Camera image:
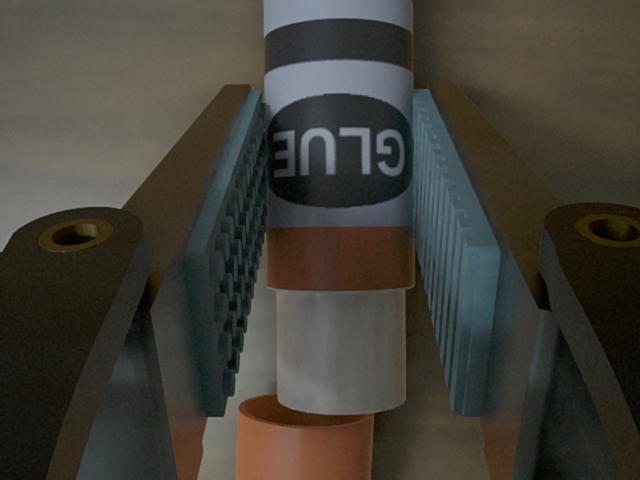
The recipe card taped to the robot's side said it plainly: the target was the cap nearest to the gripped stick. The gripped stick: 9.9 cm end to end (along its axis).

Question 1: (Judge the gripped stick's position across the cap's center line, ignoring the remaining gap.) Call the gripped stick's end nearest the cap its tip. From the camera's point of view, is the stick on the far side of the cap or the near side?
The near side

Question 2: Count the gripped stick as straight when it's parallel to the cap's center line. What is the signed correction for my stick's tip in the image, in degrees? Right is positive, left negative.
-3°

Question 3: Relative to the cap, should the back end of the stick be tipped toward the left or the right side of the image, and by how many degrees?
Toward the right side, 3 degrees

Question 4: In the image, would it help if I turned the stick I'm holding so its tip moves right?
No

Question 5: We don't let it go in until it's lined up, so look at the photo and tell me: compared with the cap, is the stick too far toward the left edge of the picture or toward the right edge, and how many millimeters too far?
Toward the right edge, 6.4 mm

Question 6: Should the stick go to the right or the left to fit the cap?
It should go to the left.

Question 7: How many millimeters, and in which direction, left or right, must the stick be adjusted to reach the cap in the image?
6.4 mm, left
